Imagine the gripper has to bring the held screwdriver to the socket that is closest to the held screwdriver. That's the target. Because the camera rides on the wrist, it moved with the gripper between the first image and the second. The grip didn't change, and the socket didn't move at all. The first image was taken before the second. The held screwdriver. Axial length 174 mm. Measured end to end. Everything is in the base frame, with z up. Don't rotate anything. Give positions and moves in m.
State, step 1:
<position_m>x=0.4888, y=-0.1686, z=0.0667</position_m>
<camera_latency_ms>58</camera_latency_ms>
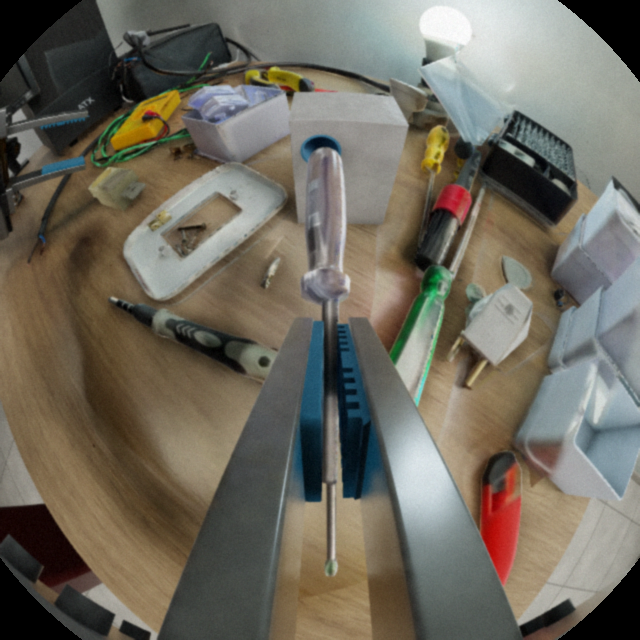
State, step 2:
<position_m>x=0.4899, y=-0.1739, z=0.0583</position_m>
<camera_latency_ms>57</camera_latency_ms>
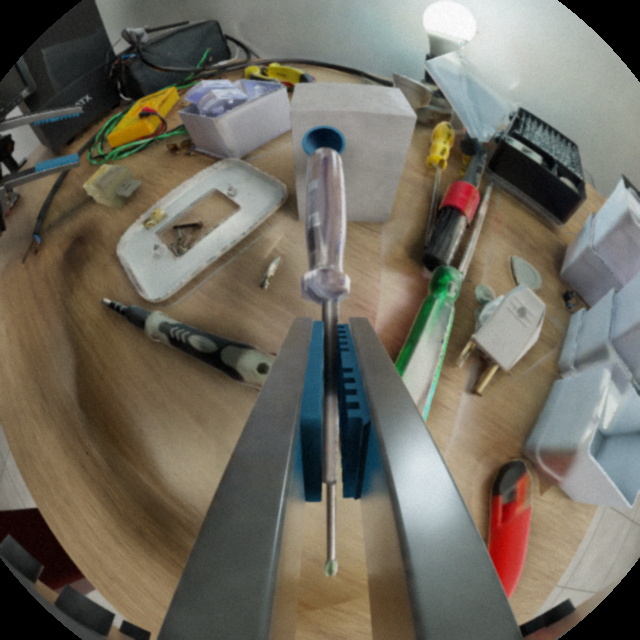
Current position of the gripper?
x=0.4899, y=-0.1739, z=0.0583
